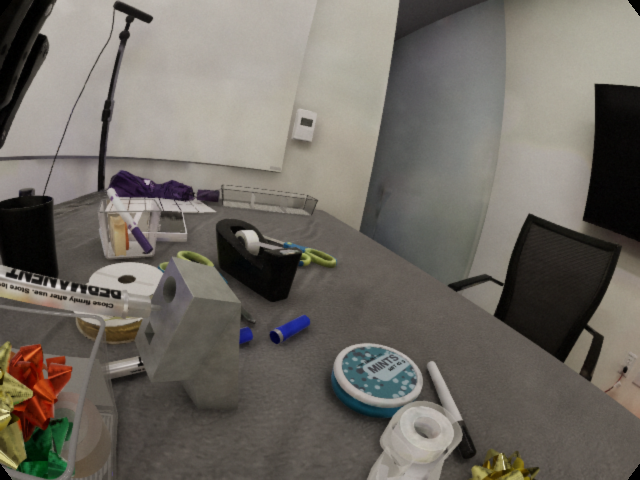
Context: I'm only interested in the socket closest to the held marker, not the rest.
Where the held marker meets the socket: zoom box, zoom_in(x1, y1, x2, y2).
zoom_in(100, 250, 220, 370)
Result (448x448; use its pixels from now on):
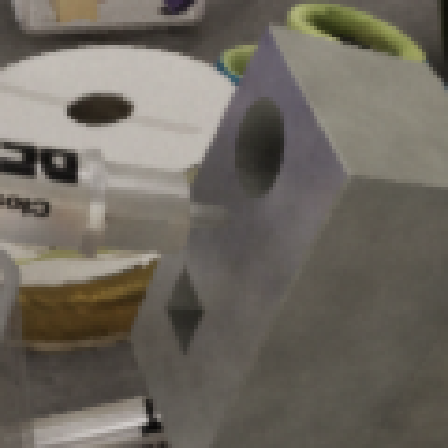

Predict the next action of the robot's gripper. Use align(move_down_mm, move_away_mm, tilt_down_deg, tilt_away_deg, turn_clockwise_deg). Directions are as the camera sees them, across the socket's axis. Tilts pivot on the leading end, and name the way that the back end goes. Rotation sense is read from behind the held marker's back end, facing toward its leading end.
align(-10.4, -3.2, -1, -4, 0)
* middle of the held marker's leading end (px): [229, 218]
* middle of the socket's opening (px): [258, 147]
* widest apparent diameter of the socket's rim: 101 px
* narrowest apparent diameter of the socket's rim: 48 px
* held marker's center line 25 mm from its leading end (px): [63, 198]
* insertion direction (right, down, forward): [0.48, 0.26, 0.84]
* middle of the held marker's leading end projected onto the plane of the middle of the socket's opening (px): [241, 220]
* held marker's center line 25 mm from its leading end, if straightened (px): [67, 195]
